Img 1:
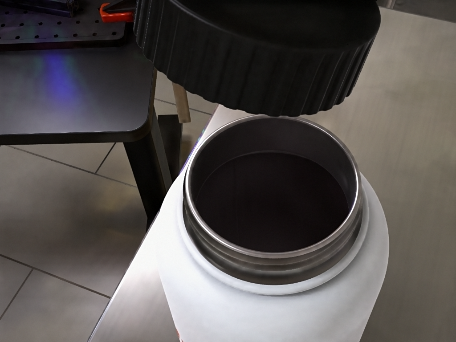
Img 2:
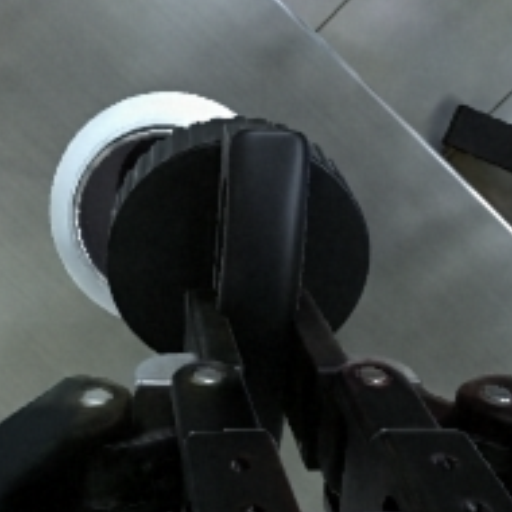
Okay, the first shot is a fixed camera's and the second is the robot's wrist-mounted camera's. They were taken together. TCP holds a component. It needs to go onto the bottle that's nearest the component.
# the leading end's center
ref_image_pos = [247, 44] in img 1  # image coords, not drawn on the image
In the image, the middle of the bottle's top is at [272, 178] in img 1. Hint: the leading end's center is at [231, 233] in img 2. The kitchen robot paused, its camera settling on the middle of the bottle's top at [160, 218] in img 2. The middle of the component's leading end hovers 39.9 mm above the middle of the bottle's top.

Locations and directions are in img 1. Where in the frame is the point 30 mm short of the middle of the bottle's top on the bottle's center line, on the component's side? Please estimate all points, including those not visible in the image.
[274, 118]
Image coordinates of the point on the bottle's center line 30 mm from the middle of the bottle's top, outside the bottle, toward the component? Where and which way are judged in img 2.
[153, 226]
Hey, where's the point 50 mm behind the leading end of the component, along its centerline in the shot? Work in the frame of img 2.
[249, 325]
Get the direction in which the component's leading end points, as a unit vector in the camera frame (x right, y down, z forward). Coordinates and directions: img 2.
[0.02, -0.40, 0.91]
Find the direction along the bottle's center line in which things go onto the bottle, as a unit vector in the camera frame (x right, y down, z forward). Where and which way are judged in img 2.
[0.07, -0.09, 0.99]
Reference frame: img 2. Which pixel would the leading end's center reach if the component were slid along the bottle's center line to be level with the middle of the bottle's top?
[227, 222]
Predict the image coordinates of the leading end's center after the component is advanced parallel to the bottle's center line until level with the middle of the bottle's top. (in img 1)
[249, 130]
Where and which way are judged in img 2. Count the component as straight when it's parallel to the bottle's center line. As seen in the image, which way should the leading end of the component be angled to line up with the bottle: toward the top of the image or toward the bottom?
bottom
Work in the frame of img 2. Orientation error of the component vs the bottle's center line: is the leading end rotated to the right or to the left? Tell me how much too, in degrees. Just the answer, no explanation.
left, 3°
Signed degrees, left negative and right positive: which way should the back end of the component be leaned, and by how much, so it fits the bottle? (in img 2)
-3°
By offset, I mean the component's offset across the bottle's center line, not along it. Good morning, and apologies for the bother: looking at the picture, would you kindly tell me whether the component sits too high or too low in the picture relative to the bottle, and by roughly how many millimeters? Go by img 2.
Too low, by 1.1 mm
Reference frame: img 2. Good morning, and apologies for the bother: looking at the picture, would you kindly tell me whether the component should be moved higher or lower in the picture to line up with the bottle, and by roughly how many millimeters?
Higher, by 1.1 mm
